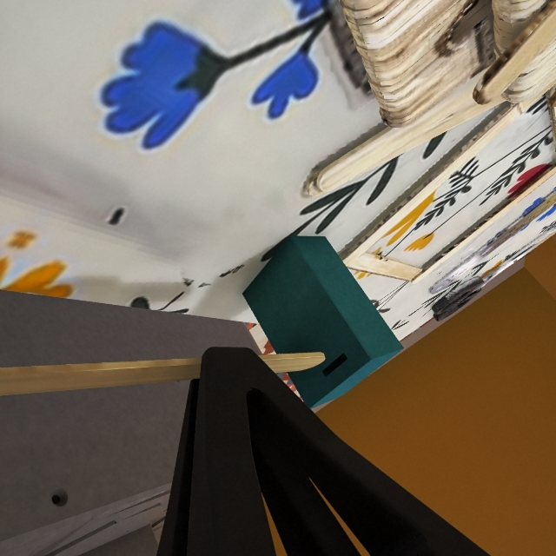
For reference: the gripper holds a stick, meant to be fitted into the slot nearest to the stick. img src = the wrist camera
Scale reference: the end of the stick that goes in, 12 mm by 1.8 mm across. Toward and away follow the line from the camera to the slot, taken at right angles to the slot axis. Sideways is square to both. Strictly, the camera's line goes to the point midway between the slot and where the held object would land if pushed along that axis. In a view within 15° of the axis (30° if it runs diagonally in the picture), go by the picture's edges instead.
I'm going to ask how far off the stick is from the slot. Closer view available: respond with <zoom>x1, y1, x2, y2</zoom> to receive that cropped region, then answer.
<zoom>250, 300, 360, 410</zoom>
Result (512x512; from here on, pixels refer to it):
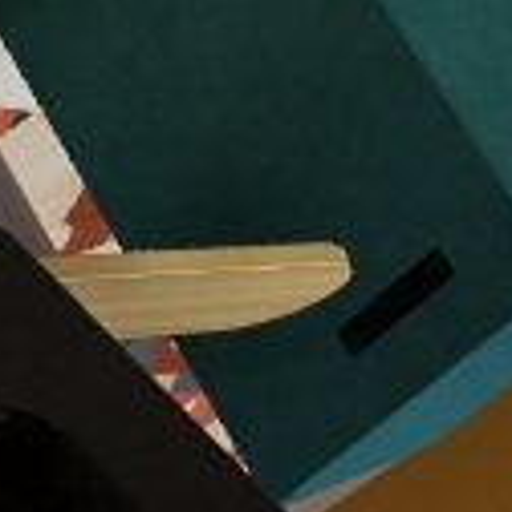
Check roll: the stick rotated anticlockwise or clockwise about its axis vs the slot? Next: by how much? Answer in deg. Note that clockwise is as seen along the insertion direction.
Clockwise, 8°
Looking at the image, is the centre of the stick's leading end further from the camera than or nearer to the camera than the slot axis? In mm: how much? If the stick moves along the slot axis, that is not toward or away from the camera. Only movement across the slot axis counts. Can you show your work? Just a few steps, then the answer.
Leading end at [326, 283], slot at [393, 303]
Gap along the axis ≈ 9.9 mm
Pushed straight in, it lands at [408, 258]
Its miss has a component of 28.5 px nearer to the camera
Scale that way ≈ 10.49 px/mm
Offset = 28.5 / 10.49 = 2.7 mm
=> Nearer, 2.7 mm
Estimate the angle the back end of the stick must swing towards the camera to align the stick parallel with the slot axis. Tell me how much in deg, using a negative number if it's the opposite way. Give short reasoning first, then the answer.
Leading end at [326, 283]
10 mm back along its center line: [222, 290]
If it were straight, that would be at [234, 311]
The difference has a component of 6.8 px further from the camera
At about 10.78 px/mm, that's 6.8 / 10.78 = 0.6 mm
Its back end leans asin(0.6 / 10) = 3° that way, so its leading end points nearer to the camera
=> 3
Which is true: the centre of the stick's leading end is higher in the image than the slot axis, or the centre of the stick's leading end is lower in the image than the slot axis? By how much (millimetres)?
Higher, 2.8 mm
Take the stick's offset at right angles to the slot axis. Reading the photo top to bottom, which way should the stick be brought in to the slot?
Toward the bottom
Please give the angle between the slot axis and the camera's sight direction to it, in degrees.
39°
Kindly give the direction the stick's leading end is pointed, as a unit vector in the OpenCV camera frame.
[0.77, 0.07, 0.64]
